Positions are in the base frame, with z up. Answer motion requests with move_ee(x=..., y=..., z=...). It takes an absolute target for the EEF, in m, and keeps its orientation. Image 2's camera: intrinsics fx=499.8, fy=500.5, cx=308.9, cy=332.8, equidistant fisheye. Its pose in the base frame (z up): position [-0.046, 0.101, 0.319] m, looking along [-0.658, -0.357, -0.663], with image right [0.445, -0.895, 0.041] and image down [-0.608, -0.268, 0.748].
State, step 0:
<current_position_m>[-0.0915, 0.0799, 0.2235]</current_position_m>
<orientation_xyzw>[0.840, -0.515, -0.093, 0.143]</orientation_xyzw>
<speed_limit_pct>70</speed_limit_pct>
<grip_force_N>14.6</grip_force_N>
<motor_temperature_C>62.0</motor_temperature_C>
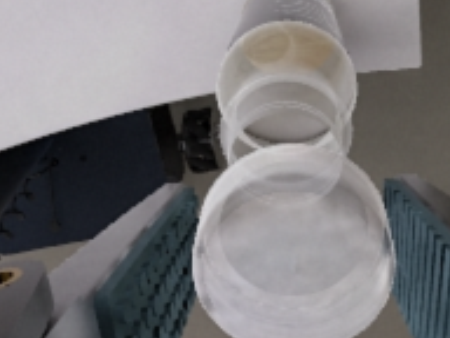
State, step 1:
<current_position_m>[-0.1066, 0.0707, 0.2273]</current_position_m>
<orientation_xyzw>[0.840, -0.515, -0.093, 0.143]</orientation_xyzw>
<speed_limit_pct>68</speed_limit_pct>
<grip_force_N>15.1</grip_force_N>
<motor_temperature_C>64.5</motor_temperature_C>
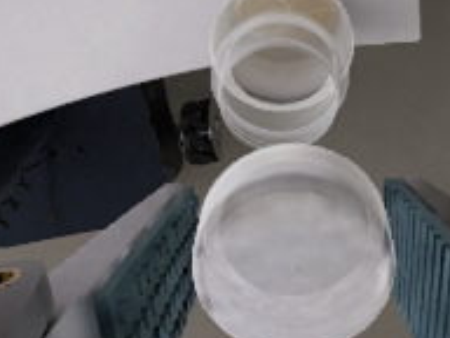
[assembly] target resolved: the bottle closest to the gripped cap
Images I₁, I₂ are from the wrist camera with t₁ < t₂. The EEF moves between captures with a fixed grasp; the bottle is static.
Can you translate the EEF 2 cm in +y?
move_ee(x=-0.1066, y=0.0907, z=0.2273)

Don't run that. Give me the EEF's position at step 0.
[-0.0915, 0.0799, 0.2235]
